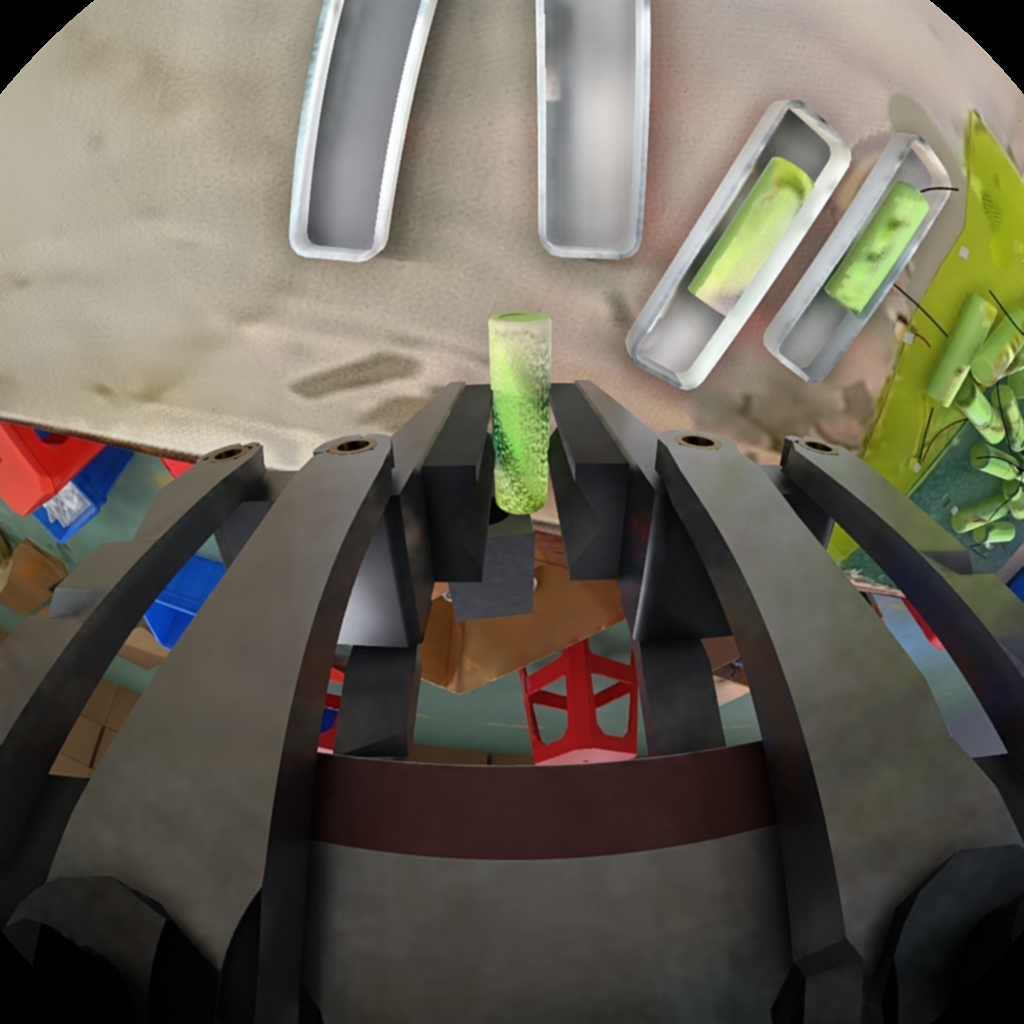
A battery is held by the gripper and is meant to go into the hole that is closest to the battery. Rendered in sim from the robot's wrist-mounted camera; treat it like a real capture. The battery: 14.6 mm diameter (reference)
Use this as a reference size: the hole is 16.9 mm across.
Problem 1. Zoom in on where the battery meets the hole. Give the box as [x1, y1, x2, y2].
[360, 250, 700, 590]
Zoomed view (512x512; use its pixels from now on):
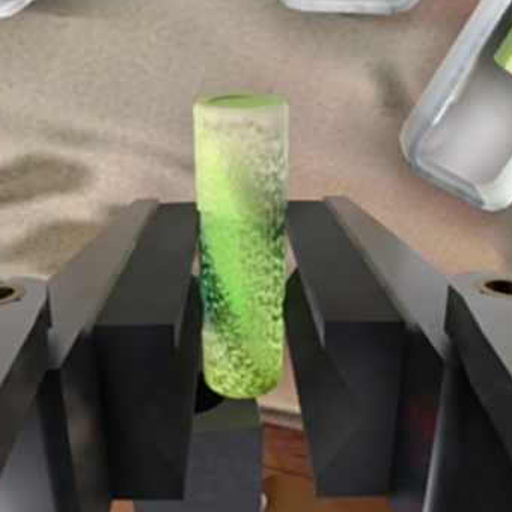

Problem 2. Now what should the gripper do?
Swing the battery's back end 8° towards the camera, pivoting on its leading end. Move the battery 10.8 mm left and 5.8 mm away from the camera. Then push it straight in.
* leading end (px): (243,377)
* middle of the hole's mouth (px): (188,384)
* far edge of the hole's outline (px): (188,357)
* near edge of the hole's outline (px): (188,415)
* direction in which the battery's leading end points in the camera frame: [0.02, 0.81, 0.58]
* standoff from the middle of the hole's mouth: 6.7 mm
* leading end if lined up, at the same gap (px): (186,359)
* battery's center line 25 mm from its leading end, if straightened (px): (242,266)
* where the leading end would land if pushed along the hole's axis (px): (243,402)
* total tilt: 8°
